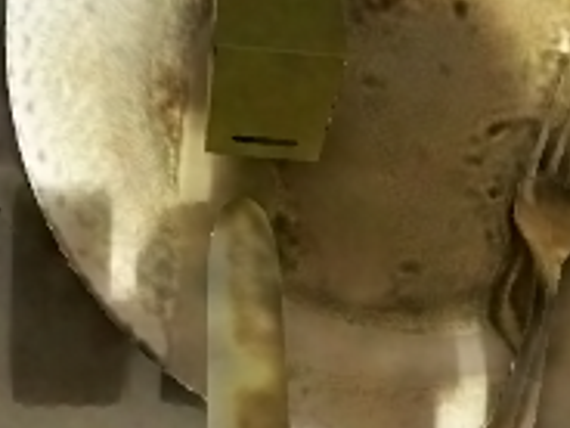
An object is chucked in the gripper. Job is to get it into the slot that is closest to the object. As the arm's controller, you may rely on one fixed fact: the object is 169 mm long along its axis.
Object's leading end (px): (242, 197)
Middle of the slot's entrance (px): (265, 141)
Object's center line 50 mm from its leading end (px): (244, 356)
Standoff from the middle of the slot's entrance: 23.8 mm
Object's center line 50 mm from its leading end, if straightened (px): (243, 355)
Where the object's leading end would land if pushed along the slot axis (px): (242, 137)
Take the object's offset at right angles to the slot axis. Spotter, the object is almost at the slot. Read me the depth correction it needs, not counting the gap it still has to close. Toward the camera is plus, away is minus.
-1.8 mm
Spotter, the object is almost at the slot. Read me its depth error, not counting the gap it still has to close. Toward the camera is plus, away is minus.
+1.8 mm
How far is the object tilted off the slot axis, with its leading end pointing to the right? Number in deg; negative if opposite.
0
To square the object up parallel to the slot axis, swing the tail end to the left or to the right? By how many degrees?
0 deg
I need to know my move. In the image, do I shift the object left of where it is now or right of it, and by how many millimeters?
Right of it, 6.4 mm
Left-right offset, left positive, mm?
6.4 mm
